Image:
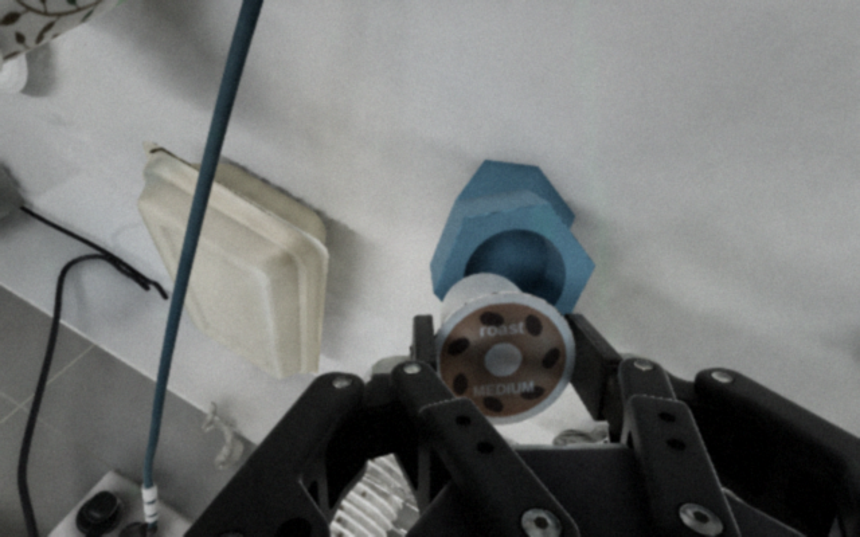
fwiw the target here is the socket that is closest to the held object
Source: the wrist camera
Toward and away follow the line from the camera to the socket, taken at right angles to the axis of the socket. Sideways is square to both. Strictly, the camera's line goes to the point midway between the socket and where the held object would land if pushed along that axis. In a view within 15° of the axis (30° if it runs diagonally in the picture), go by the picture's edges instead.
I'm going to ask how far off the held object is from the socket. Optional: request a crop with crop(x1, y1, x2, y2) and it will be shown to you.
crop(350, 130, 660, 440)
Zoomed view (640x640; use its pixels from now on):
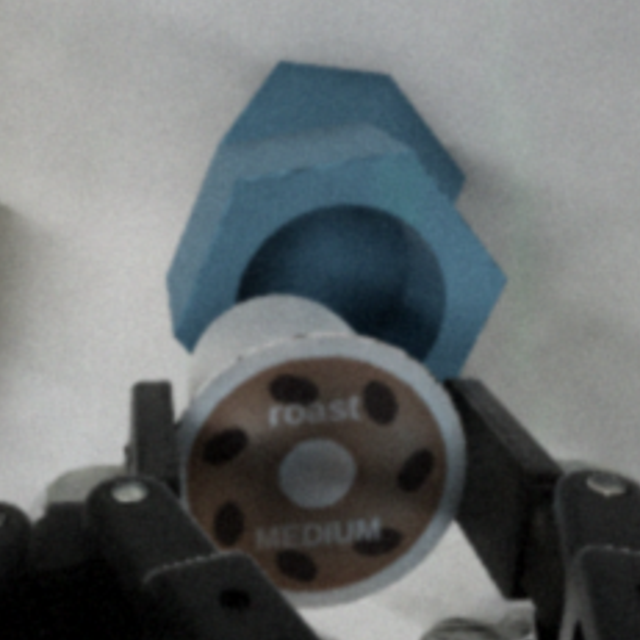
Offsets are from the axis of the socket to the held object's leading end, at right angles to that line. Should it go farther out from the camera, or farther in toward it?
Farther in toward the camera, 6 mm.
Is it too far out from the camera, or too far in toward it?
Too far out from the camera, 6 mm.
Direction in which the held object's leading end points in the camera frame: [-0.05, -0.30, 0.95]
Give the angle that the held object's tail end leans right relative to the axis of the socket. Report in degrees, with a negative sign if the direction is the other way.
1
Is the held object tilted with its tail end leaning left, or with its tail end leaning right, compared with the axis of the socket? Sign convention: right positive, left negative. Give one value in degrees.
1
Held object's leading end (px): (273, 375)
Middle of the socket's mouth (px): (340, 308)
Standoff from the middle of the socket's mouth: 3 mm
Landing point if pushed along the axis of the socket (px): (272, 370)
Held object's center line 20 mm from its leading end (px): (290, 416)
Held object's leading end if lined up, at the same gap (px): (343, 312)
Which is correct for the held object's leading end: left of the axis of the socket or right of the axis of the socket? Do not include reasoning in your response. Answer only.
Left
